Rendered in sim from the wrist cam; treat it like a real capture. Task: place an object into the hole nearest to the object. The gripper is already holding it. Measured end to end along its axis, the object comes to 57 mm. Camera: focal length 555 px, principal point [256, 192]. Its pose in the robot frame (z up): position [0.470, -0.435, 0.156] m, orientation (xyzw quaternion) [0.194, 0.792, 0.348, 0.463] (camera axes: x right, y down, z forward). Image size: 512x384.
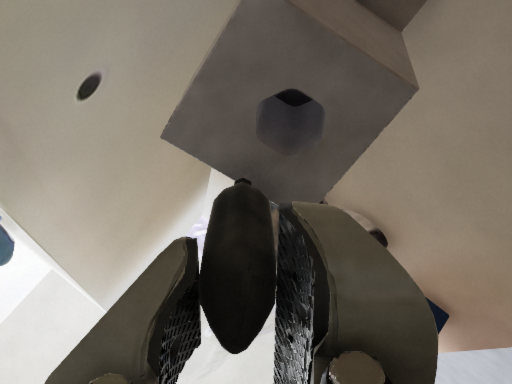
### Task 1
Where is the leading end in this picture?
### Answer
[243, 185]
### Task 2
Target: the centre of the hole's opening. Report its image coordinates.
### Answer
[290, 123]
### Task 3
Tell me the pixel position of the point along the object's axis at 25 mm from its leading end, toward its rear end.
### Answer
[240, 244]
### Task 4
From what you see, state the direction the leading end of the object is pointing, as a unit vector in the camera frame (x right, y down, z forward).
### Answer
[0.01, -0.61, 0.79]
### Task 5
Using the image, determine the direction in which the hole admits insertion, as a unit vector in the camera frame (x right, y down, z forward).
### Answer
[0.11, -0.55, 0.83]
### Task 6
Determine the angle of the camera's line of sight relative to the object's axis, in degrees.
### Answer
37
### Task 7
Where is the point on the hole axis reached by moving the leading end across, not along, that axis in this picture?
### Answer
[287, 138]
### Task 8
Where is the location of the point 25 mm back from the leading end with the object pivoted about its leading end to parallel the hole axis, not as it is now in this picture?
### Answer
[229, 239]
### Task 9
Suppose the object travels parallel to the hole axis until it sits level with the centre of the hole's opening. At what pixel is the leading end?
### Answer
[247, 169]
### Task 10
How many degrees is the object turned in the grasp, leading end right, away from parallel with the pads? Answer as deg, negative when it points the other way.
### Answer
1
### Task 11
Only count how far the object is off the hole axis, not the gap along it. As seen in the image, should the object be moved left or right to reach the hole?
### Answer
Right
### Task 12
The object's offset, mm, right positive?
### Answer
-9.9 mm
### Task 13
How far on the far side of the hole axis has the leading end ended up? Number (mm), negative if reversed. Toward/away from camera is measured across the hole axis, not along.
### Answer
18.0
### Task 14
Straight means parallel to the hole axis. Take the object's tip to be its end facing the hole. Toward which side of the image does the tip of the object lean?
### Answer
Left
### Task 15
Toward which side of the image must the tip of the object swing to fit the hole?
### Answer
Right
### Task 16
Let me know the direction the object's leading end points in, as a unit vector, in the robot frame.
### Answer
[0.69, -0.12, -0.71]
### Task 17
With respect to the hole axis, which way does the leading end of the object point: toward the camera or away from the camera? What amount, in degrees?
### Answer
3° toward
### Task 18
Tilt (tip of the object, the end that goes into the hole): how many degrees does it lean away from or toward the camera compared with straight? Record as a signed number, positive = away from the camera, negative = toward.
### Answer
-3°
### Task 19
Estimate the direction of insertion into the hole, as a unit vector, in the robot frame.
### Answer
[0.67, 0.00, -0.74]
